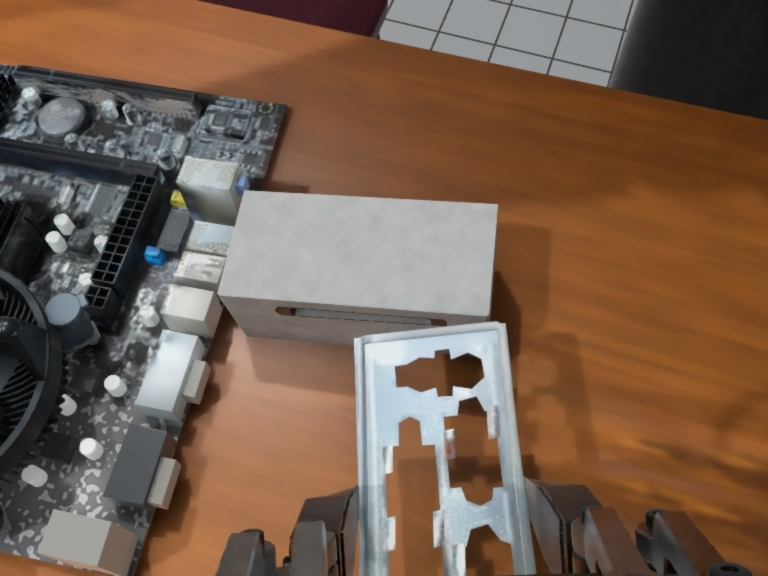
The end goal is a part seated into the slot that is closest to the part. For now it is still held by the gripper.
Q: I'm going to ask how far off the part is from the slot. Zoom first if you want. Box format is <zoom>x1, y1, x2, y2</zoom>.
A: <zoom>190, 106, 660, 576</zoom>
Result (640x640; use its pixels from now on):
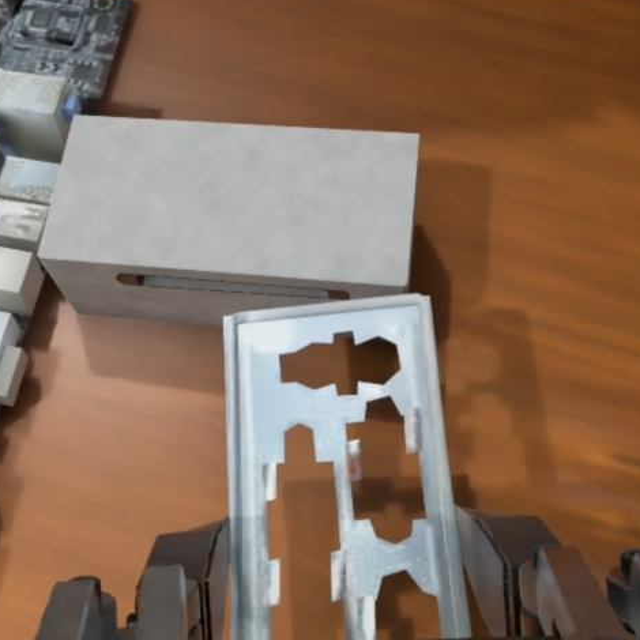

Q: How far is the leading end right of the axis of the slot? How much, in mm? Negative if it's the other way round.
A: 24.7

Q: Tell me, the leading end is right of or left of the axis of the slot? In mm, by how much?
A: right, 24.7 mm

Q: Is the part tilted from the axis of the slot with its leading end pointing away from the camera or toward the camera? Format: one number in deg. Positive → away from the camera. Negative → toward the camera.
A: 3

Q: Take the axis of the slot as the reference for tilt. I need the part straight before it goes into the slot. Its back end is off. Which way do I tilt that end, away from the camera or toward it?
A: Away from the camera.

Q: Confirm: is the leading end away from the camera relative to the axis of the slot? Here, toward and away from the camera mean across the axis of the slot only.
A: no

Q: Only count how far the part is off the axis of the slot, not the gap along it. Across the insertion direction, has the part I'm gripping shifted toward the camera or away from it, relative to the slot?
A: It has shifted toward the camera.

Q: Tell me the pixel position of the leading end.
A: (325, 301)

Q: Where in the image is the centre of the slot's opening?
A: (230, 286)

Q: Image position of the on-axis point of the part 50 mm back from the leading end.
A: (340, 506)

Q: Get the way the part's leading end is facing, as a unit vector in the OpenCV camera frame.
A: [-0.04, -0.88, 0.48]

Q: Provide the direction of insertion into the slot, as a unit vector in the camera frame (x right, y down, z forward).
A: [0.14, -0.89, 0.44]

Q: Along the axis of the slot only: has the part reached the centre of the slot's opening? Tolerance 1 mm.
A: no

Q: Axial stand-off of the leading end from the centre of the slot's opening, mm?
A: 10.6 mm

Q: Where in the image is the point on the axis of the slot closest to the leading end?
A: (224, 322)

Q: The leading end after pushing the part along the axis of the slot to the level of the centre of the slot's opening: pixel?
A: (329, 262)
